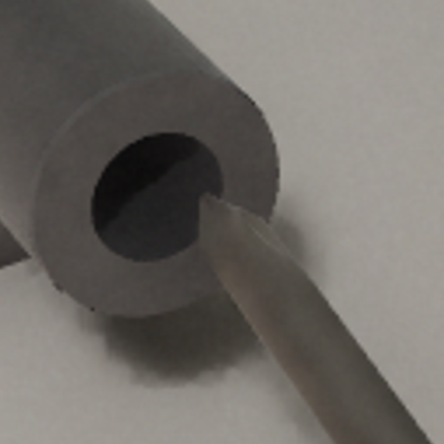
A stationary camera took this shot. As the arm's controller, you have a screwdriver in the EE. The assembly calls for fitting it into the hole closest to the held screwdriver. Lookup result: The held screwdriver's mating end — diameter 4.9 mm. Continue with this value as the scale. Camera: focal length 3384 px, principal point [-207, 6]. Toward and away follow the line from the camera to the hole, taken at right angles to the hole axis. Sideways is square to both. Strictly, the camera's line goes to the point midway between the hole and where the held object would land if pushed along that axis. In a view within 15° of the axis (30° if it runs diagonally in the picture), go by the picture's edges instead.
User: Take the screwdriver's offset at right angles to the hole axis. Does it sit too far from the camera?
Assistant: No.
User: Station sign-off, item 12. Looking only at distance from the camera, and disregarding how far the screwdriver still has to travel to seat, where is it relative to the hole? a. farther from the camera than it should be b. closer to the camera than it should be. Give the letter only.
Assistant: b
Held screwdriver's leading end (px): [204, 196]
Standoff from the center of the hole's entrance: 5.7 mm
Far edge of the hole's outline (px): [197, 239]
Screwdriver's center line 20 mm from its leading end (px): [347, 394]
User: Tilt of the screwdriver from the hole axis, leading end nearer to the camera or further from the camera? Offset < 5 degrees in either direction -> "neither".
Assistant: Nearer
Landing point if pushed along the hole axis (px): [170, 160]
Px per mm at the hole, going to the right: 14.8
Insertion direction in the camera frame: [-0.30, -0.37, 0.88]
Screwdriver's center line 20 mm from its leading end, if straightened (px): [337, 335]
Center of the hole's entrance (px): [157, 197]
